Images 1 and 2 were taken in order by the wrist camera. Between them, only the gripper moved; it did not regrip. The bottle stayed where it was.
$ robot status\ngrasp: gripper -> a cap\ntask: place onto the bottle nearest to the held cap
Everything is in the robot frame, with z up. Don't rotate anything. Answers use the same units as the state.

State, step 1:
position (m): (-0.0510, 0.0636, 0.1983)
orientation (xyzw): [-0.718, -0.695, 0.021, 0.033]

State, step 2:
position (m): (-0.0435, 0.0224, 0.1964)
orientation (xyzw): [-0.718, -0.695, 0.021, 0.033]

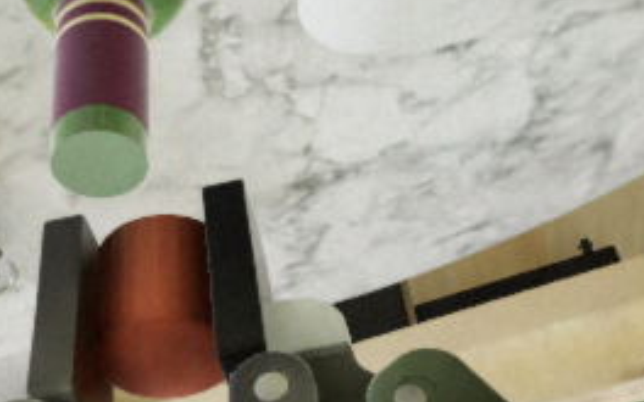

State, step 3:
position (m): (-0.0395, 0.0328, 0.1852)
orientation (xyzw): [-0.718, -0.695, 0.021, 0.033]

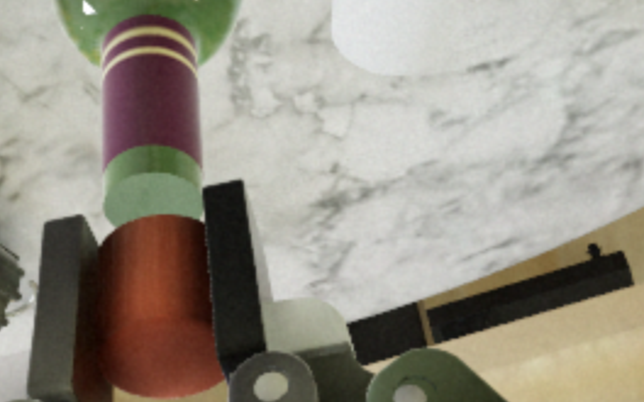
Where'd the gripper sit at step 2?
(-0.0435, 0.0224, 0.1964)

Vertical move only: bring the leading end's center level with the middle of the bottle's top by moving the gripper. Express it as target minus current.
(0.0000, 0.0000, -0.0233)

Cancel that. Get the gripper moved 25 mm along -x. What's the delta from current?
(-0.0250, 0.0000, 0.0000)
